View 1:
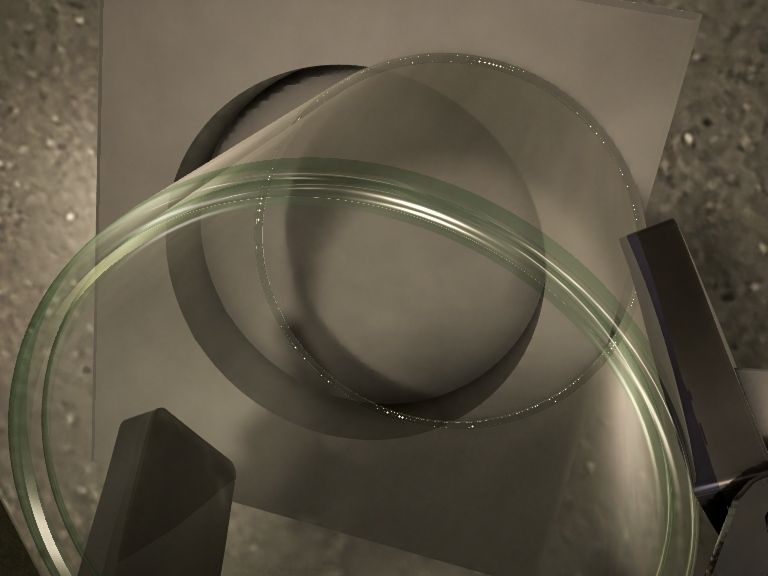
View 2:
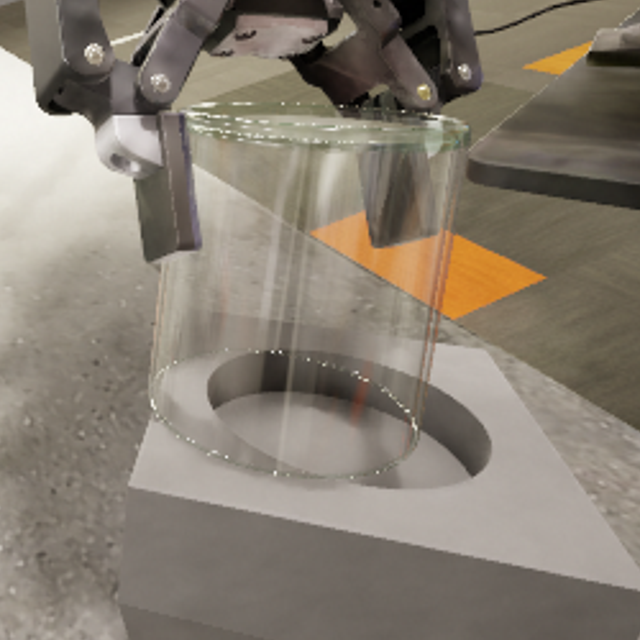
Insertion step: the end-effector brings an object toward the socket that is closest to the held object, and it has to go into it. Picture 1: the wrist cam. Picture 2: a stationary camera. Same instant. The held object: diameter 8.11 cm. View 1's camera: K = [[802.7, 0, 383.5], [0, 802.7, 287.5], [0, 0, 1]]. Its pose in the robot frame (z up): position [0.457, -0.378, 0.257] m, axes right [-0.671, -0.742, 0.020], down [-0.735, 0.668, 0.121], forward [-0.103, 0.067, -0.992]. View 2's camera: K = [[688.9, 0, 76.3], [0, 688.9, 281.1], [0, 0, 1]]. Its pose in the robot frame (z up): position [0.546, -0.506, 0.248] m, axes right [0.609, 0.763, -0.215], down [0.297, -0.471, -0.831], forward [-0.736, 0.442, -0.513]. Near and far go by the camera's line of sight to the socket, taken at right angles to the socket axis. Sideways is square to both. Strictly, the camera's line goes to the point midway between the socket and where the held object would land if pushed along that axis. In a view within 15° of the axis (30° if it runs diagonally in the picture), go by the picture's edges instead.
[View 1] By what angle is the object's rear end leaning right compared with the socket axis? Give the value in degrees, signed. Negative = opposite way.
1
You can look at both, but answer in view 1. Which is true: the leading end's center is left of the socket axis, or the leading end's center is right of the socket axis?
Right
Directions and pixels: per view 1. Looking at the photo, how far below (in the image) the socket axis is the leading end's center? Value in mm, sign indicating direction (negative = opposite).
-4.7
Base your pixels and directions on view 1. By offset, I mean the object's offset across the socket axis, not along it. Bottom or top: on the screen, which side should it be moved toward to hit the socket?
bottom
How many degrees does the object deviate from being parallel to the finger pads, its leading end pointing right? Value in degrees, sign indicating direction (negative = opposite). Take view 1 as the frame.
-1
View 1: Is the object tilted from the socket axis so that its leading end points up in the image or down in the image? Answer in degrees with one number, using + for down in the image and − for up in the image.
-1
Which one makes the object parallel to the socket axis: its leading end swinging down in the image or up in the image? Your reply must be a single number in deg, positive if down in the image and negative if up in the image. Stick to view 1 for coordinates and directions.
1
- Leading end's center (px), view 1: (442, 254)
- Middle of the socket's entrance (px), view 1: (345, 267)
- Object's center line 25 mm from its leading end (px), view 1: (422, 298)
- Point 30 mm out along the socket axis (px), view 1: (300, 319)
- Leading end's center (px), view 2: (276, 406)
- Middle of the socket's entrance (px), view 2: (341, 406)
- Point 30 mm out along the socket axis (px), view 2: (358, 320)
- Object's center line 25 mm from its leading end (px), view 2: (287, 332)
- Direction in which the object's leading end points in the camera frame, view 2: [-0.03, 0.95, 0.32]
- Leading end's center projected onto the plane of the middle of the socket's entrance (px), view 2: (276, 407)
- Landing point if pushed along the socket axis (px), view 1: (442, 253)
